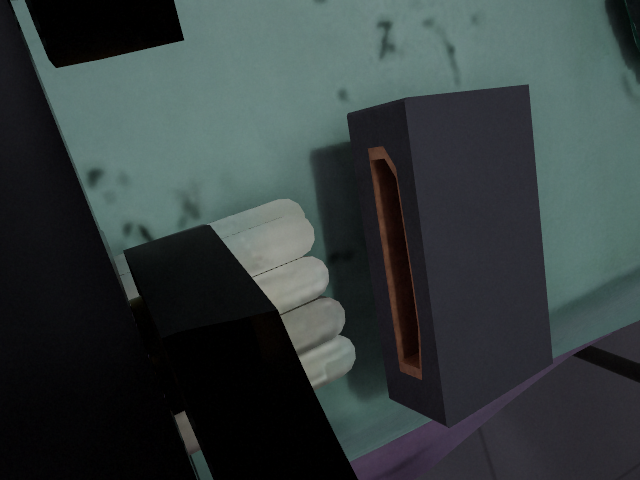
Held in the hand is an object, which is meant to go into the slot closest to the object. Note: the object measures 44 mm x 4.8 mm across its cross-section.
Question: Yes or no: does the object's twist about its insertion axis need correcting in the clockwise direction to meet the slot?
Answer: Yes
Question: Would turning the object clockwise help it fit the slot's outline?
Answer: Yes.
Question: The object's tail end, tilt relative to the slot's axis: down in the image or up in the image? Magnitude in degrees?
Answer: Down, 4°
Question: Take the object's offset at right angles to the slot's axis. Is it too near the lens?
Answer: No
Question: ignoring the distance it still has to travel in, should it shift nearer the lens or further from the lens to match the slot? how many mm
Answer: nearer the lens, 15.4 mm
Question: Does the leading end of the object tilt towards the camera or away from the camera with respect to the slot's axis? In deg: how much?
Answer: Towards, 11°
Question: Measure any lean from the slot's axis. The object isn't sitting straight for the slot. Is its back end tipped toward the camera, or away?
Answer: Away
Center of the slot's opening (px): [397, 266]
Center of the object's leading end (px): [330, 281]
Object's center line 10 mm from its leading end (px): [293, 297]
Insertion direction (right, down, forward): [0.82, -0.23, 0.52]
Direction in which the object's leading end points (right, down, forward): [0.87, -0.34, 0.36]
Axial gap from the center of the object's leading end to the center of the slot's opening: 8.1 mm
